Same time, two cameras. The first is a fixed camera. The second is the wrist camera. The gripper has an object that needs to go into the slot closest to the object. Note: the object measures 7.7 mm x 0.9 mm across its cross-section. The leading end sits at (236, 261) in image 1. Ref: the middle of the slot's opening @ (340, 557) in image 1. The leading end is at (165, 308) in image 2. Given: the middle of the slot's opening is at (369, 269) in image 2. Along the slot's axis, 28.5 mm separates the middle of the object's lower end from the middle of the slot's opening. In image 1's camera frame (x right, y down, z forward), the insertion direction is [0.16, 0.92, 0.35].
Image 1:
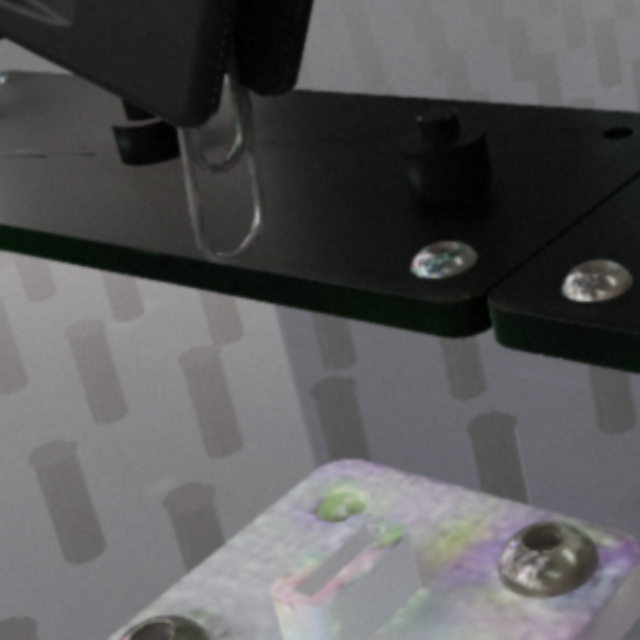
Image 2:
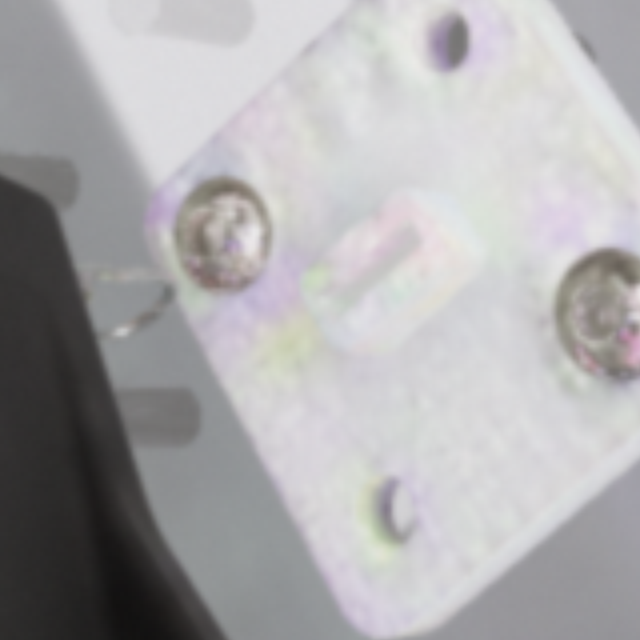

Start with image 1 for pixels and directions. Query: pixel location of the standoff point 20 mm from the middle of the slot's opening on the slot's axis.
(291, 360)

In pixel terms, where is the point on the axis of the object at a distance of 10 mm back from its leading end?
(219, 147)

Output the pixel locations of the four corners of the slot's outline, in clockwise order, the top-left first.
(293, 588), (366, 522), (385, 528), (312, 595)

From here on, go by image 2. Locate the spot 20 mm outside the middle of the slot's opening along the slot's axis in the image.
(214, 260)

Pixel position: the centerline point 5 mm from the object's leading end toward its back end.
(113, 306)

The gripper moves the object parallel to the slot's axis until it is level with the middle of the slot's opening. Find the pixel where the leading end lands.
(394, 316)

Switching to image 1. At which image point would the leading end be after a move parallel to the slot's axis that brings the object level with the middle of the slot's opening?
(309, 545)

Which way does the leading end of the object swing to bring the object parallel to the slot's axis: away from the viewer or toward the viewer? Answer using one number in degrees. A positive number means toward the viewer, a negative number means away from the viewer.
0

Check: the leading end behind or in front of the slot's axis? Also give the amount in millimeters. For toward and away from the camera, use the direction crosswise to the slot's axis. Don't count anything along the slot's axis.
Behind, 3.1 mm

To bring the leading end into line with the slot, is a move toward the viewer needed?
Yes

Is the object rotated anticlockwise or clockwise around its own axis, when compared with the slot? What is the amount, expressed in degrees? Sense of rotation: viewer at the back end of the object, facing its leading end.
0°

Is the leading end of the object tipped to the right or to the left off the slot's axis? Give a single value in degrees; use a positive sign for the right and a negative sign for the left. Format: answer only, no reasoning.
-6

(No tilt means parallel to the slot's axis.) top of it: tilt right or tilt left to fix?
left

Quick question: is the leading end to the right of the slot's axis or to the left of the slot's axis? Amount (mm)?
Left, 2.4 mm

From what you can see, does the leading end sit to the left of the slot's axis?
Yes
